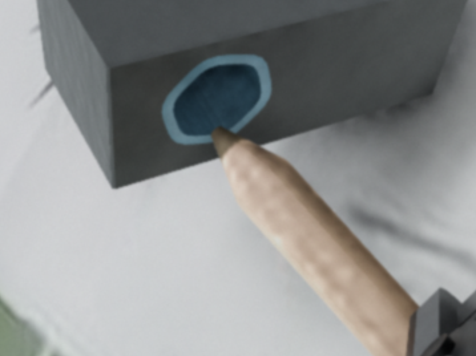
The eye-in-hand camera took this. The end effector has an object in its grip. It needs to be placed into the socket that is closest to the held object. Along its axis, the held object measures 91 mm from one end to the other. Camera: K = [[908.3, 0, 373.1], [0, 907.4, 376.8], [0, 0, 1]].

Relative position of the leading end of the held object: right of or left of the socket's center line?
left

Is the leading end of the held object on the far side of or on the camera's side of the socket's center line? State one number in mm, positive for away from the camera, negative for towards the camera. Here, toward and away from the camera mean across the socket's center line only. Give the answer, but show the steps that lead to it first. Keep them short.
Leading end at [216, 131], socket at [218, 101]
Gap along the axis ≈ 3.2 mm
Pushed straight in, it lands at [208, 118]
Its miss has a component of 9.7 px away from the camera
Scale that way ≈ 3.54 px/mm
Offset = 9.7 / 3.54 = 2.7 mm
Answer: 2.7

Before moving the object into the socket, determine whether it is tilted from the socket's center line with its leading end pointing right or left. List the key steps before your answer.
Leading end at [216, 131]
30 mm back along its center line: [327, 255]
If it were straight, that would be at [297, 261]
The difference has a component of 29.5 px right
At about 5.84 px/mm, that's 29.5 / 5.84 = 5.1 mm
Its back end leans asin(5.1 / 30) = 10° that way, so its leading end points left
Answer: left

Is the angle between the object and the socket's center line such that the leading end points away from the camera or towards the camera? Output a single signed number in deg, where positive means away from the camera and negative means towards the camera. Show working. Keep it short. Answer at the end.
If it were straight, the object would be seen about 55° from end-on
It's seen about 67° from end-on
Its back end leans 67 - 55 = 12° away from the camera, so its leading end points towards the camera
Answer: -12
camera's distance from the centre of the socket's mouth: 16.9 cm
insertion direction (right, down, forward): [-0.50, -0.81, 0.30]
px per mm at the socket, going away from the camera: 3.6
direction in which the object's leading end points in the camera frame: [-0.66, -0.74, 0.09]
